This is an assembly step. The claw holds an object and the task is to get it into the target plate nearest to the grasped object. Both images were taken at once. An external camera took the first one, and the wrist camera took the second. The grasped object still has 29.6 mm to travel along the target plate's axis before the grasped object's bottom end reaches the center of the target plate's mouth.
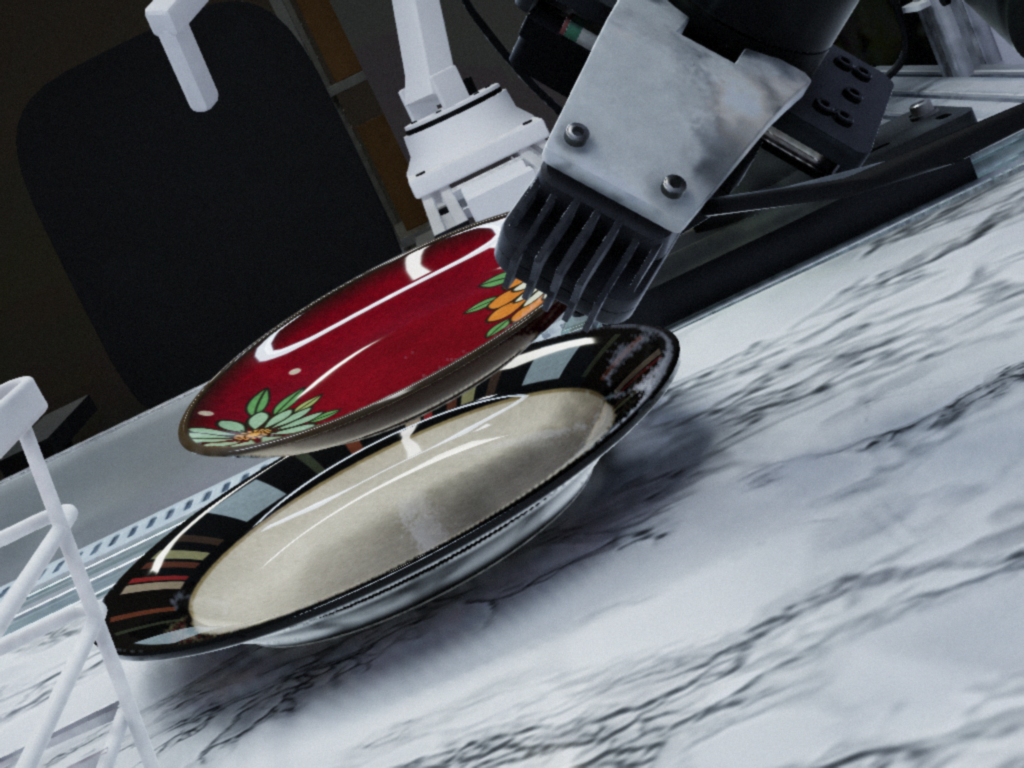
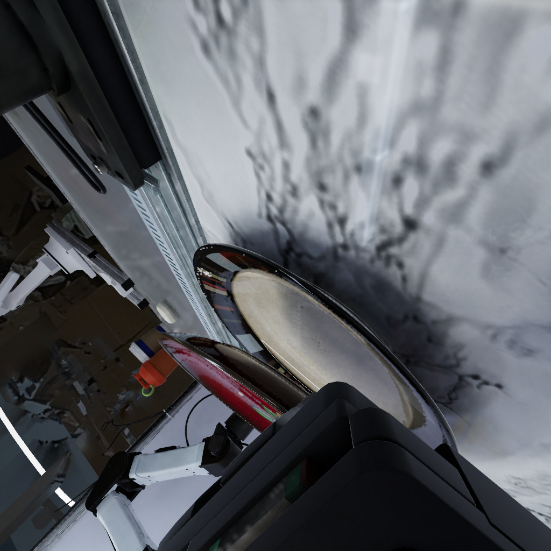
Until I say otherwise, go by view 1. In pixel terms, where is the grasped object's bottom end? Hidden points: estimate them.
[421, 366]

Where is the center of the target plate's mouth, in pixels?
[383, 470]

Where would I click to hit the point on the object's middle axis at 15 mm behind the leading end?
[401, 328]

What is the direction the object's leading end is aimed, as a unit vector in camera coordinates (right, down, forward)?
[0.43, 0.84, 0.32]

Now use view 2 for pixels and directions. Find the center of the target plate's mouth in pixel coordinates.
[300, 365]

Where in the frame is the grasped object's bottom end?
[280, 393]

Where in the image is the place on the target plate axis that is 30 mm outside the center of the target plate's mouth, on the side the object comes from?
[273, 397]

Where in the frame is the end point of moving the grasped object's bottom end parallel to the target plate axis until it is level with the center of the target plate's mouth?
[309, 358]

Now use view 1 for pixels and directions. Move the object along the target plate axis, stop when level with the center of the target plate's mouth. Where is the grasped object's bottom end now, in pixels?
[458, 442]

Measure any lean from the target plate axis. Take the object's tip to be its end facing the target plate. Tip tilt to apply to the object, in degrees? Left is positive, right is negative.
+2°

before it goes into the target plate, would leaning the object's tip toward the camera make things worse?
no

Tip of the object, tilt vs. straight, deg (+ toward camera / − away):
-6°

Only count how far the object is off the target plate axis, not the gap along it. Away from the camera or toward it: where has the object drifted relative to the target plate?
Toward it

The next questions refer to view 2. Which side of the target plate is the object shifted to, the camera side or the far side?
The camera side, 30 mm.

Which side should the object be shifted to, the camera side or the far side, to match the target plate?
The far side, 30 mm.
